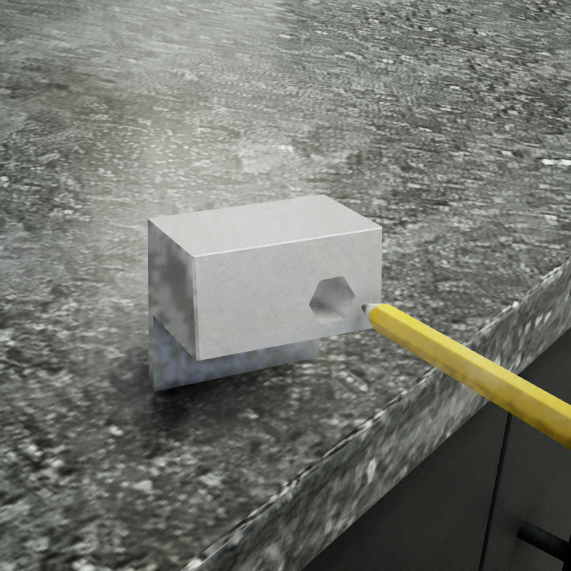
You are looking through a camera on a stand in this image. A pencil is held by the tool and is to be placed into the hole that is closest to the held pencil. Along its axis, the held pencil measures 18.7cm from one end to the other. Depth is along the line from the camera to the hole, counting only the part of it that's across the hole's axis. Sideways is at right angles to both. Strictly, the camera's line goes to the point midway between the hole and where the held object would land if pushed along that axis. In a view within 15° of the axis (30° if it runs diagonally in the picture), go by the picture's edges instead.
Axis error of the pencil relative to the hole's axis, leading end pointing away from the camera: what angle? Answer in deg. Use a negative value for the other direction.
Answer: 4
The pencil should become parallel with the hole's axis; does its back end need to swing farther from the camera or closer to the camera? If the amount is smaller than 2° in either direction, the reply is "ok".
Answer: Farther
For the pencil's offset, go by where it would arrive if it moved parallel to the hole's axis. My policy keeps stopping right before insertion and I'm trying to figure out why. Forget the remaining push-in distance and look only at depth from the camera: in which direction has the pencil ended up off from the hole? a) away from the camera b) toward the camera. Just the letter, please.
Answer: a
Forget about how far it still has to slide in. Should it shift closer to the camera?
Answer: Yes
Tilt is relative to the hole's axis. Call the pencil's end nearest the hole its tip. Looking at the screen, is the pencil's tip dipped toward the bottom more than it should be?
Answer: Yes
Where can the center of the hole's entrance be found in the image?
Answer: (332, 300)
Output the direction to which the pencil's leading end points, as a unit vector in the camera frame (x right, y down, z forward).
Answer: [-0.38, -0.24, 0.90]
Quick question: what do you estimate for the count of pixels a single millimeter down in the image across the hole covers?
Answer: 3.8
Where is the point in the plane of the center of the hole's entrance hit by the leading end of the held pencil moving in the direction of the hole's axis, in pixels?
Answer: (360, 304)
